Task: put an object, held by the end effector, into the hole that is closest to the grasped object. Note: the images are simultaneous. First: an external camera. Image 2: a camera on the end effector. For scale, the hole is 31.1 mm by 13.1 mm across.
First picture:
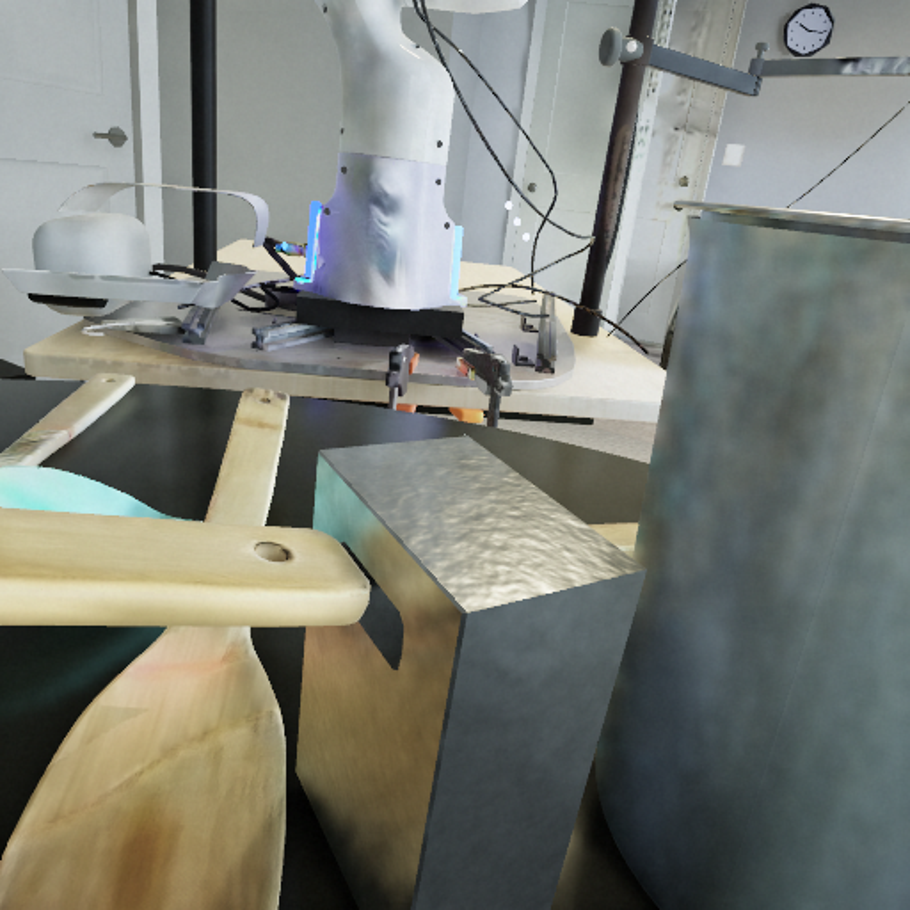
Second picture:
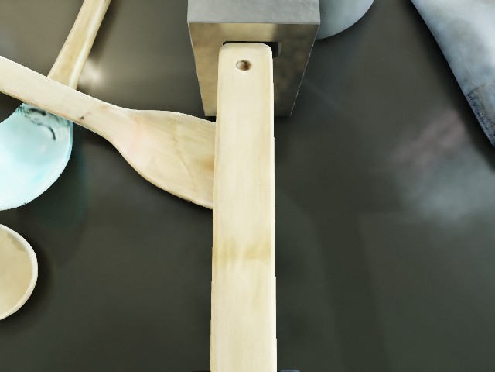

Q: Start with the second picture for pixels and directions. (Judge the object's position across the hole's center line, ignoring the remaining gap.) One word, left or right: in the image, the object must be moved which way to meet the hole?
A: right
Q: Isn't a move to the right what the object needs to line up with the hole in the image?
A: Yes
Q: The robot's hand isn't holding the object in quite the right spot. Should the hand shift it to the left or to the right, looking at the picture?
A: It should shift it to the right.
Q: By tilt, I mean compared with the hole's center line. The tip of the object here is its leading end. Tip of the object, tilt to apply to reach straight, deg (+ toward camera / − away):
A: 11°
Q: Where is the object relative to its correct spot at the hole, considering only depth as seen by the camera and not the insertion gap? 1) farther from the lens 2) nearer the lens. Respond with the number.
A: 2
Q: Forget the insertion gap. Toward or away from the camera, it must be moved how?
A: Away from the camera
